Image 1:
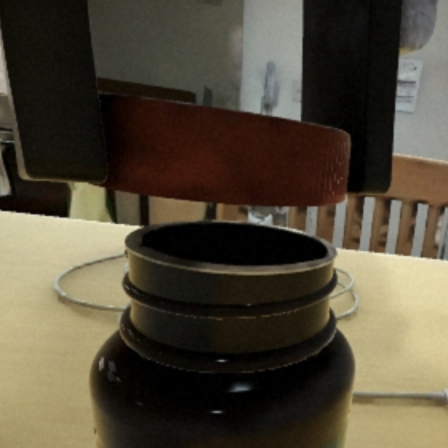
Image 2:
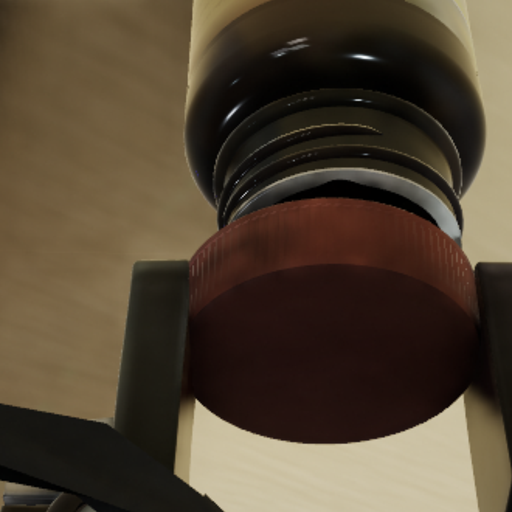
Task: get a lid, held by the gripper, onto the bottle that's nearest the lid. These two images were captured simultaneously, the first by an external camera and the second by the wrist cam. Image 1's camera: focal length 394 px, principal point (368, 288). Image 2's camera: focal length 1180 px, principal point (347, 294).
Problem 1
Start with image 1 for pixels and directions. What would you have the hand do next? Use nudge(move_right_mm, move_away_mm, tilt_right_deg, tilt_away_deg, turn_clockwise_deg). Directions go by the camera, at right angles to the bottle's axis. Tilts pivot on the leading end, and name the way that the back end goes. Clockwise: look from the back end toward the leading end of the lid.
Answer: nudge(2.6, -0.4, 0, 0, 0)
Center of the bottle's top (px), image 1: (239, 239)
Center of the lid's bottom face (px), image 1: (224, 185)
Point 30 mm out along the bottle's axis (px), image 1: (245, 48)
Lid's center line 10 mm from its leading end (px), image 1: (225, 121)
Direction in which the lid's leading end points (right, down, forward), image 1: [-0.13, 0.94, 0.32]
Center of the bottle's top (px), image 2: (341, 257)
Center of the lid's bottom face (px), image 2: (328, 300)
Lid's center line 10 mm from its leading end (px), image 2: (330, 358)
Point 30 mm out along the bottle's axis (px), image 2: (350, 433)
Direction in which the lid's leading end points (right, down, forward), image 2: [-0.03, -0.77, 0.64]
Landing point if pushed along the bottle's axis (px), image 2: (326, 251)
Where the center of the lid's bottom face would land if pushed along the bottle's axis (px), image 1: (223, 238)

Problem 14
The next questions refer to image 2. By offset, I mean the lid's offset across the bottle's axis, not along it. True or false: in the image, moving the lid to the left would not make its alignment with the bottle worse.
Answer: False

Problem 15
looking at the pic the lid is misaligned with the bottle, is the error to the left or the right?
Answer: to the left
